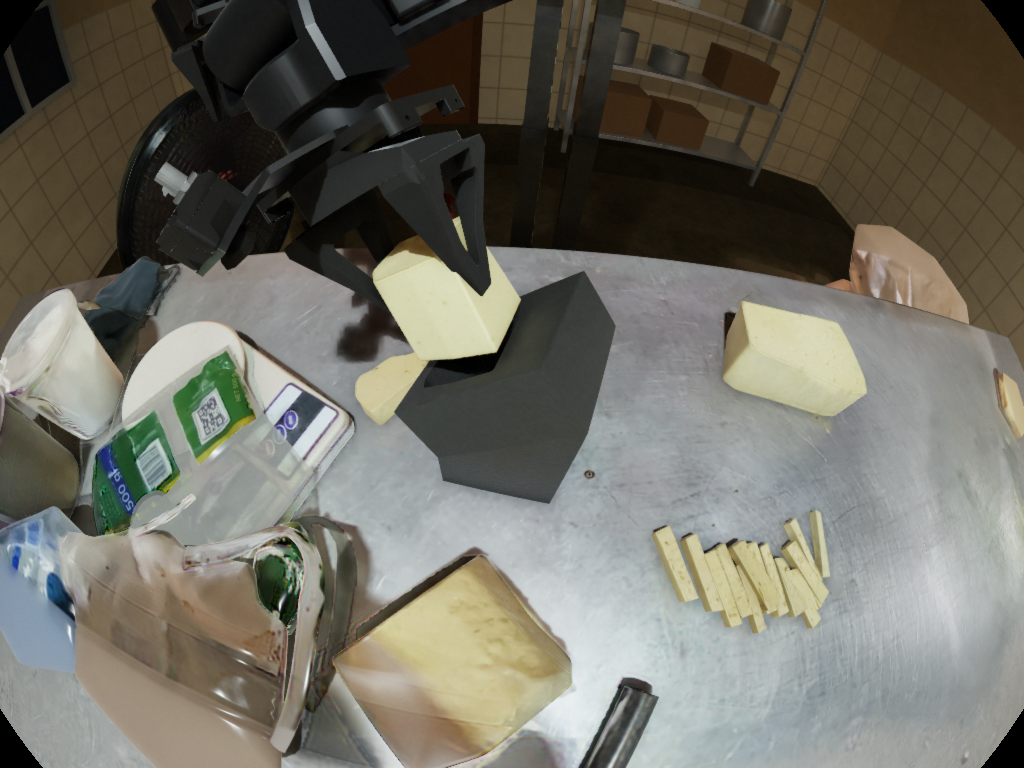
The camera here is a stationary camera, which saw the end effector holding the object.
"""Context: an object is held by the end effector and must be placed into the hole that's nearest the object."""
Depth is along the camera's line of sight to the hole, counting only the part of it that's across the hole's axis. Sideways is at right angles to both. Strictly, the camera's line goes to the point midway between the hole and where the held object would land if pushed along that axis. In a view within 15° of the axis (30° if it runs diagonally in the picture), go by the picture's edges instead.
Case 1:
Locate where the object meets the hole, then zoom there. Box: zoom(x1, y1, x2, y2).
zoom(380, 240, 590, 450)
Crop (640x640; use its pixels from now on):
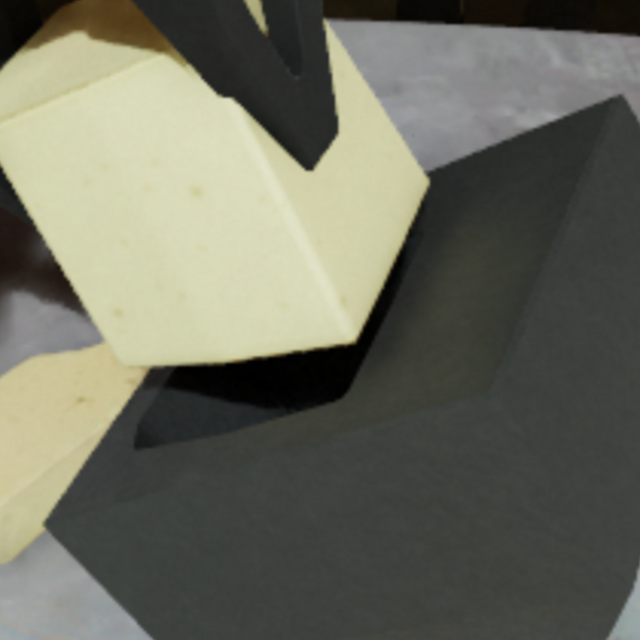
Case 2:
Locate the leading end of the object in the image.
(265, 285)
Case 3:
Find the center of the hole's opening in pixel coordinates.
(267, 350)
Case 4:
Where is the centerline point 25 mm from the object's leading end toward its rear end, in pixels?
(202, 179)
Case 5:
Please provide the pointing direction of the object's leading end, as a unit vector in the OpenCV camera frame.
[0.42, 0.72, 0.55]
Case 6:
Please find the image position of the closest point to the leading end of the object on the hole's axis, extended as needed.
(238, 314)
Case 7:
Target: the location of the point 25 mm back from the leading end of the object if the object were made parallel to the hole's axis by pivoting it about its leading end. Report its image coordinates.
(187, 184)
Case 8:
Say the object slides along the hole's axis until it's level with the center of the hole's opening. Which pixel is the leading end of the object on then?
(293, 322)
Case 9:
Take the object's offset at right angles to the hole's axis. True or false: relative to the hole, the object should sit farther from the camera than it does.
False
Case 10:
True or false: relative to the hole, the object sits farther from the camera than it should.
True
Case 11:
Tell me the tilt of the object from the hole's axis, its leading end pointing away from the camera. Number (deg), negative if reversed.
7
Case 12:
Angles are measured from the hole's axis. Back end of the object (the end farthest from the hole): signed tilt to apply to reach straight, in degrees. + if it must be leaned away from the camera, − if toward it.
7°
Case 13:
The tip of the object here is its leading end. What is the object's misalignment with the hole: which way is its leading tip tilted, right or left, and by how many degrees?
Left, 6 degrees
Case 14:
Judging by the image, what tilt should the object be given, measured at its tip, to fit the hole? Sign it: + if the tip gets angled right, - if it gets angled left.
6°
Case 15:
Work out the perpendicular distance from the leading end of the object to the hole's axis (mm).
8.2
